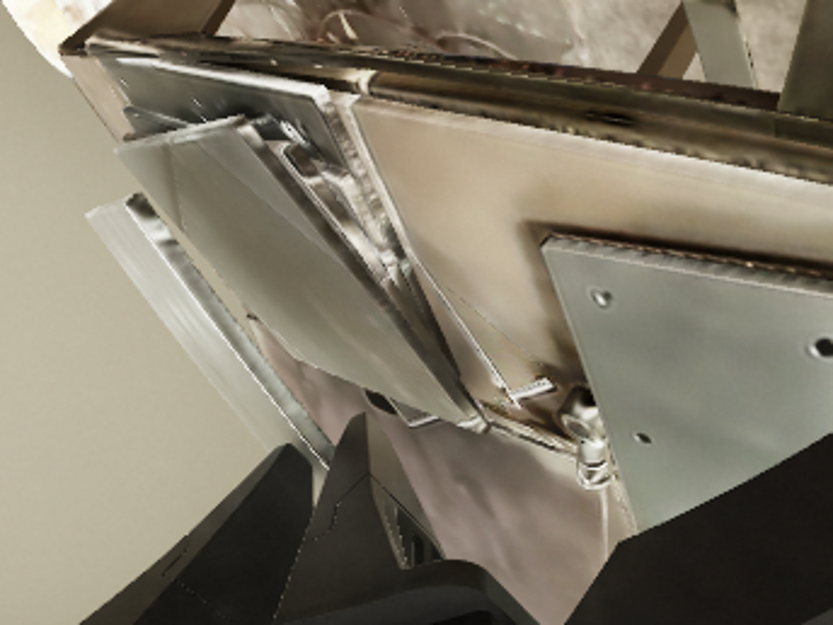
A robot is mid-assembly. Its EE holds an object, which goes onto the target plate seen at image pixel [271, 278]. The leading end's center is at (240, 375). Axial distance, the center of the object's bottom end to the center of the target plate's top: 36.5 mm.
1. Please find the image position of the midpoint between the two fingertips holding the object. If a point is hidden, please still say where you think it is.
(335, 435)
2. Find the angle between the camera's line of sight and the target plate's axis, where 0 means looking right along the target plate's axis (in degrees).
75°
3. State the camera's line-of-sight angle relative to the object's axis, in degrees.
84°
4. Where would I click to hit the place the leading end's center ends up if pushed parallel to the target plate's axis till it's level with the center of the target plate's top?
(322, 288)
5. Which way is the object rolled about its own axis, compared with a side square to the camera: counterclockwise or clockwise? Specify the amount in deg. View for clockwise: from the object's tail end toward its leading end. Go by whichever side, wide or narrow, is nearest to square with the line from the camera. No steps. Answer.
clockwise, 19°
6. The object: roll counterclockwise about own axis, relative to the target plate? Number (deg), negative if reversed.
7
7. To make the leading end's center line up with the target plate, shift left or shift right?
left
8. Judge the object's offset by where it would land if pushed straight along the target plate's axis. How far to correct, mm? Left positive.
14.2 mm
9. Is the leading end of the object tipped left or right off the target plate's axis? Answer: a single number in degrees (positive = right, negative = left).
7
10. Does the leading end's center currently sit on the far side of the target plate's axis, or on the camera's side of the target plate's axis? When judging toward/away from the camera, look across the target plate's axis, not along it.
camera's side
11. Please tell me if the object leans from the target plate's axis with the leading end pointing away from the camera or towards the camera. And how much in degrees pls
towards, 2°
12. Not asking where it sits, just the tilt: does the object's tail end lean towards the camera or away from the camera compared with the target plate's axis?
away
